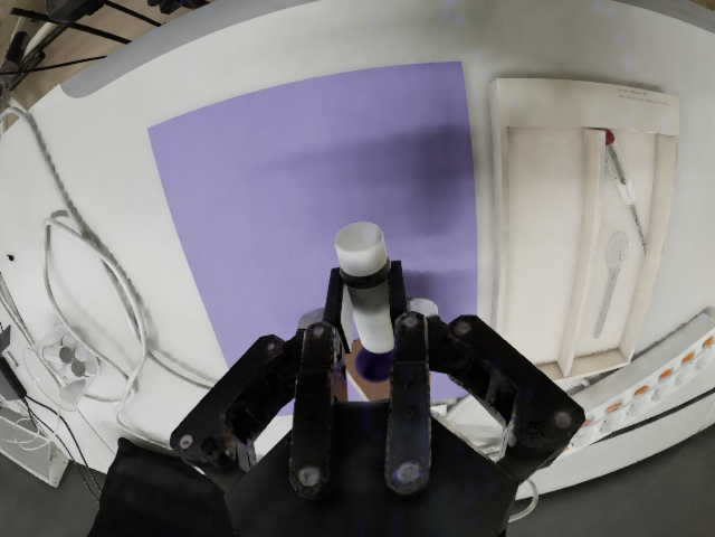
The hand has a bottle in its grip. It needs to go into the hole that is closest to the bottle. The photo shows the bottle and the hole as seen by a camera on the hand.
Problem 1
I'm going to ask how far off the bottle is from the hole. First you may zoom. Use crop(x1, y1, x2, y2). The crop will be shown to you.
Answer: crop(320, 180, 520, 380)
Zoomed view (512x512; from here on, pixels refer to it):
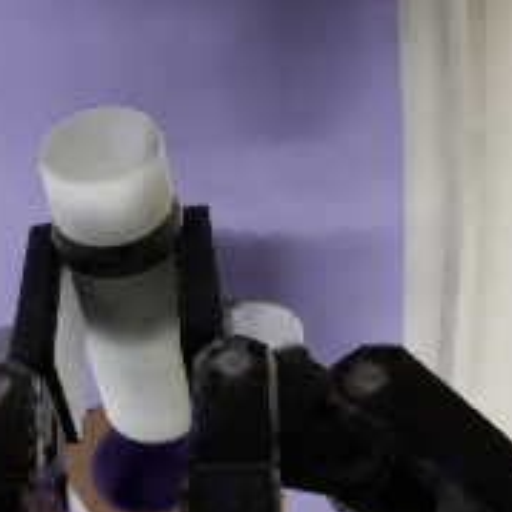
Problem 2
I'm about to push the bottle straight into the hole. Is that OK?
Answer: Not yet. Tilt the bottle's tail end 6 deg toward the viewer, pivoting on its leading end. Shift the bottle 6 mm to the left. Then slide it straight in.
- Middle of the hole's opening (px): (148, 464)
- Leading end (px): (157, 403)
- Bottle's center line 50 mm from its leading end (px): (125, 257)
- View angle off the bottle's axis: 34 deg
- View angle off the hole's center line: 24 deg
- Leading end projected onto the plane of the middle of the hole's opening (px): (170, 456)
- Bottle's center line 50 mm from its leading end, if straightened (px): (127, 279)
